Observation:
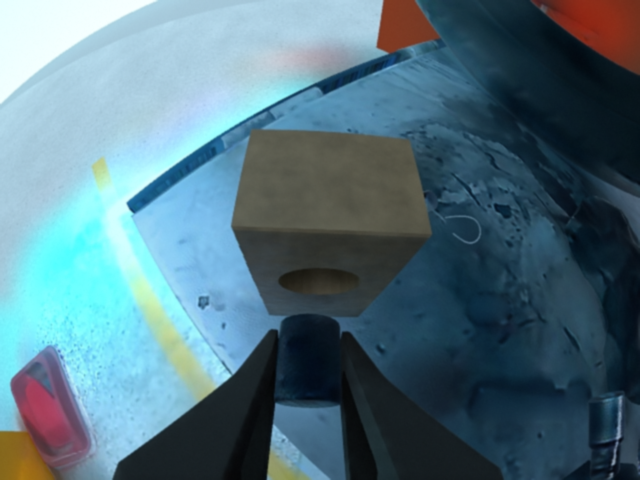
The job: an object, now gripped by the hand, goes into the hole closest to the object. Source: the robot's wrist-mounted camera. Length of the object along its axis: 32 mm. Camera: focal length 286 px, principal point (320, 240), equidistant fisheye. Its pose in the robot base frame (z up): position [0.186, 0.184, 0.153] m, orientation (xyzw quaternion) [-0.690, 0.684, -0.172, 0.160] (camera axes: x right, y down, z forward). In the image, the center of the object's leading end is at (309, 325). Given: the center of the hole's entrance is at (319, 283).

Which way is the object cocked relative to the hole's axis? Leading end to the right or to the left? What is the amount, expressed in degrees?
Right, 1 degree
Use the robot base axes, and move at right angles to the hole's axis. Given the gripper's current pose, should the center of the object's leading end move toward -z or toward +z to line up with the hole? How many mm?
+z, 19.5 mm
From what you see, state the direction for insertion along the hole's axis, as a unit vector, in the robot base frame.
[1.00, 0.00, 0.00]
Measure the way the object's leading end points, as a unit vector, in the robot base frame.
[0.97, -0.01, -0.23]
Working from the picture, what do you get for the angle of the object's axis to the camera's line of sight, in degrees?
67 degrees
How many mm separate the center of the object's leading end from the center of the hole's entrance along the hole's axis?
11.5 mm
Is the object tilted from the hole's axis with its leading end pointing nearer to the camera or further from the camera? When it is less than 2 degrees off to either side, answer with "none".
Further
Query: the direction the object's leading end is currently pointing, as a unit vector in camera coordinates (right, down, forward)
[0.01, -0.76, 0.65]
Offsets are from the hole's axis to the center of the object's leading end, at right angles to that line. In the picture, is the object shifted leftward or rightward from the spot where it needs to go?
It's shifted leftward.
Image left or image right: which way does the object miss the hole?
Image left
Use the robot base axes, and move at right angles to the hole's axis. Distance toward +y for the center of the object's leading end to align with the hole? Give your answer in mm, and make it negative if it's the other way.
-3.4
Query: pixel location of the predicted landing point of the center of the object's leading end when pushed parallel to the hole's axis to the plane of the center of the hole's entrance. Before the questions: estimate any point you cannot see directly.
(310, 298)
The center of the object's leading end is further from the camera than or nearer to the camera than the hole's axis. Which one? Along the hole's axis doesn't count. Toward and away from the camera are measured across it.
Further
